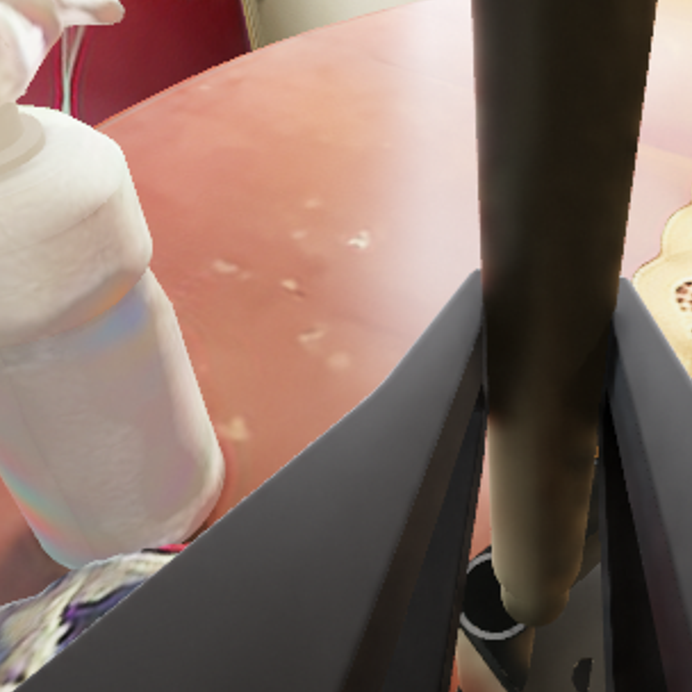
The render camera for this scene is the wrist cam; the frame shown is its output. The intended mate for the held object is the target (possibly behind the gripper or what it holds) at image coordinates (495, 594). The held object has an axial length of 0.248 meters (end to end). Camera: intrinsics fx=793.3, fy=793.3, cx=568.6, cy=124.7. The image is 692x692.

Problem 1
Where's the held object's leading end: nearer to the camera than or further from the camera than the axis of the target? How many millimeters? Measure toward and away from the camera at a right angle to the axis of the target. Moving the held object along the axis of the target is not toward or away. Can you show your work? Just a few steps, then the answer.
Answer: Bottom at (535, 590), target at (495, 594)
Gap along the axis ≈ 5.7 mm
Pushed straight in, it lands at (534, 604)
Its miss has a component of 9.1 px nearer to the camera
Scale that way ≈ 5.16 px/mm
Offset = 9.1 / 5.16 = 1.8 mm
So: 1.8 mm nearer
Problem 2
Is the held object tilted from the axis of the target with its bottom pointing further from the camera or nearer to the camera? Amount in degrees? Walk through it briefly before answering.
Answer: If it were straight, the held object would be seen about 26° from end-on
It's seen about 20° from end-on
Its back end leans 26 - 20 = 6° nearer to the camera, so its bottom points further from the camera
So: 6° further
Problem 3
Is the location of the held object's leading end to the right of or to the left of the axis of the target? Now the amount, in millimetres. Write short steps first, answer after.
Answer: Bottom at (535, 590), target at (495, 594)
Gap along the axis ≈ 5.7 mm
Pushed straight in, it lands at (534, 604)
Its miss has a component of 38.6 px to the right
Scale that way ≈ 4.9 px/mm
Offset = 38.6 / 4.9 = 7.9 mm
So: 7.9 mm right
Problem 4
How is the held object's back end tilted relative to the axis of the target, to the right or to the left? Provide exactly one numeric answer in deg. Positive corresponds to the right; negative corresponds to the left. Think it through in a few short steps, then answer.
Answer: Bottom at (535, 590)
50 mm back along its center line: (541, 466)
If it were straight, that would be at (547, 435)
The difference has a component of 5.1 px to the left
At about 6.18 px/mm, that's 5.1 / 6.18 = 0.8 mm
Its back end leans asin(0.8 / 50) = 1° that way, so its bottom points to the right
So: -1
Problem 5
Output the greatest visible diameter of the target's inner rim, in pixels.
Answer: 72
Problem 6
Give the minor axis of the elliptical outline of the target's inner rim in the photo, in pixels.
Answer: 68
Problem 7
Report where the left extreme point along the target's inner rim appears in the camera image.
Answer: (461, 593)
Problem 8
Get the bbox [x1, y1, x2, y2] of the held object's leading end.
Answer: [501, 554, 568, 628]
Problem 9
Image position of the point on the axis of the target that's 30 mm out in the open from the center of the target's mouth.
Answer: (498, 511)
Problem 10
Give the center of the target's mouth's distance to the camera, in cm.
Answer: 18.9 cm
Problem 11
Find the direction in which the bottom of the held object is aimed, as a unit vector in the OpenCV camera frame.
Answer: [-0.05, 0.77, 0.64]
